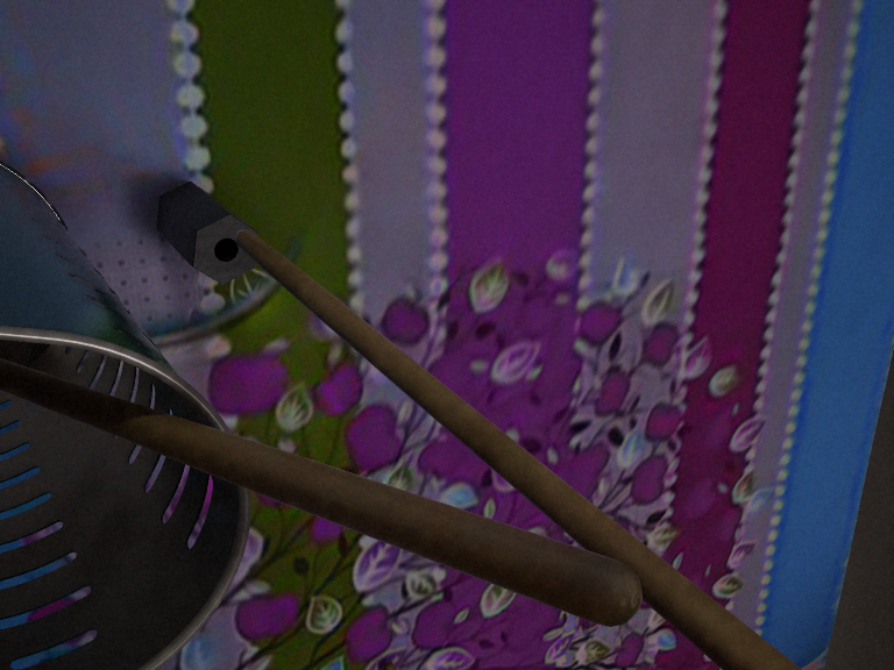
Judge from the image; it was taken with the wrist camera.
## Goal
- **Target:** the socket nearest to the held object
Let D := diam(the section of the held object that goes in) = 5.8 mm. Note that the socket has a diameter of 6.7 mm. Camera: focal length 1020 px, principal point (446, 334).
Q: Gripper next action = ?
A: Tilt the held object's rear end 6° to the left and 6° toward the top of the picture, pivoting on its leading end. Move the held object 8.5 mm toward the bottom of the picture. Then push it straight in.
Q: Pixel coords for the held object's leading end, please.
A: (240, 235)
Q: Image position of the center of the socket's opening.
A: (226, 250)
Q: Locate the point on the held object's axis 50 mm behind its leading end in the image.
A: (339, 317)
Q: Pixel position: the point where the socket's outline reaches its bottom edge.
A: (227, 261)
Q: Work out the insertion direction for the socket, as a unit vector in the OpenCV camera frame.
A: [-0.49, -0.36, 0.80]
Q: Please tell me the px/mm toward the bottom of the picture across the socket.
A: 3.5
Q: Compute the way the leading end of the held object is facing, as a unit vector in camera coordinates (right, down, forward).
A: [-0.58, -0.43, 0.70]
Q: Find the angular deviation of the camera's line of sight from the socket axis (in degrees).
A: 25°
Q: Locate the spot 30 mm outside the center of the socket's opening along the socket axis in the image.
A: (264, 285)
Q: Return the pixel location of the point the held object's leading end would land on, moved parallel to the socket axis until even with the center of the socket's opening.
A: (222, 220)
